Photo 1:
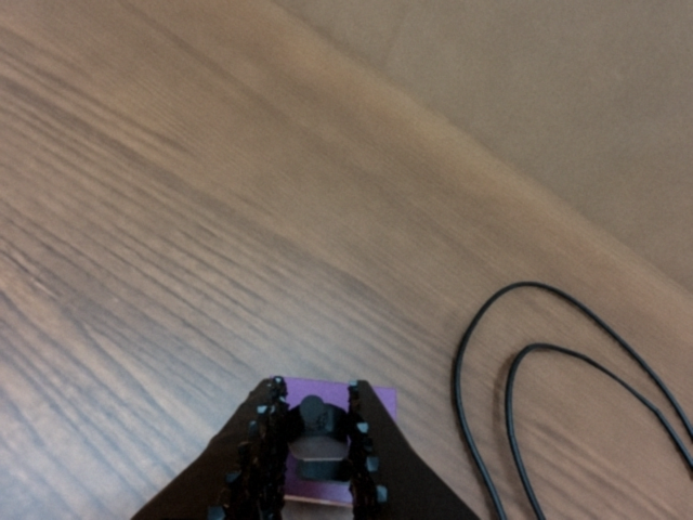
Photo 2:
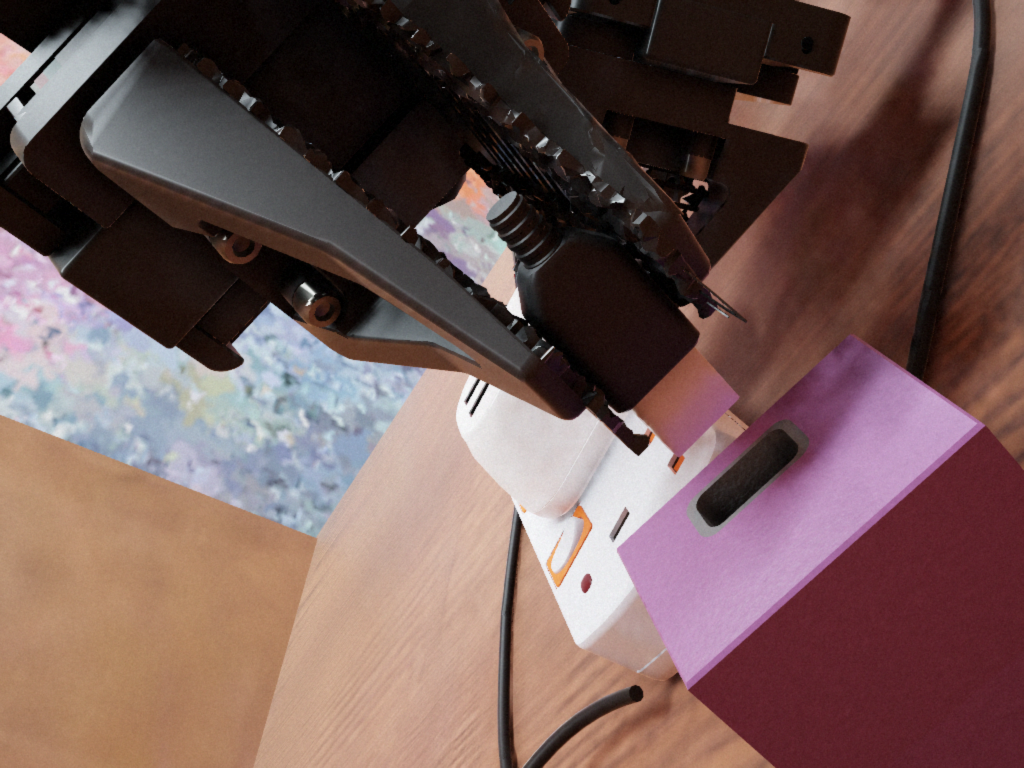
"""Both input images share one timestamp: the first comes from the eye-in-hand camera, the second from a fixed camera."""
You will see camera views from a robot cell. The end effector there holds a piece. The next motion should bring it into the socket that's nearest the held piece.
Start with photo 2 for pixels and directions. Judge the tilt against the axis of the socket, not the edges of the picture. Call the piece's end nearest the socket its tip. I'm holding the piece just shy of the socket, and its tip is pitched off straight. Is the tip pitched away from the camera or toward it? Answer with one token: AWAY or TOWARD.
AWAY
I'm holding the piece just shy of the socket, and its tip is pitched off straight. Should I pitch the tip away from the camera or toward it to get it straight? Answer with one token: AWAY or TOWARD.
TOWARD
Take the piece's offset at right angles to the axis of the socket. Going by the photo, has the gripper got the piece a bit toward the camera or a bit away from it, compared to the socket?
A bit toward the camera, 1.4 mm.
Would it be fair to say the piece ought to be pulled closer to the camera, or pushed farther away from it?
pushed
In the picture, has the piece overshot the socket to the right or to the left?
It has overshot to the right.
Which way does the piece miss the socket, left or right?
right
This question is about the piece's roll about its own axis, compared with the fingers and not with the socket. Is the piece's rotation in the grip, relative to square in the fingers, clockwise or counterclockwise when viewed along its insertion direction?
Clockwise
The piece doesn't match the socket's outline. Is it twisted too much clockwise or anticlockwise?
anticlockwise
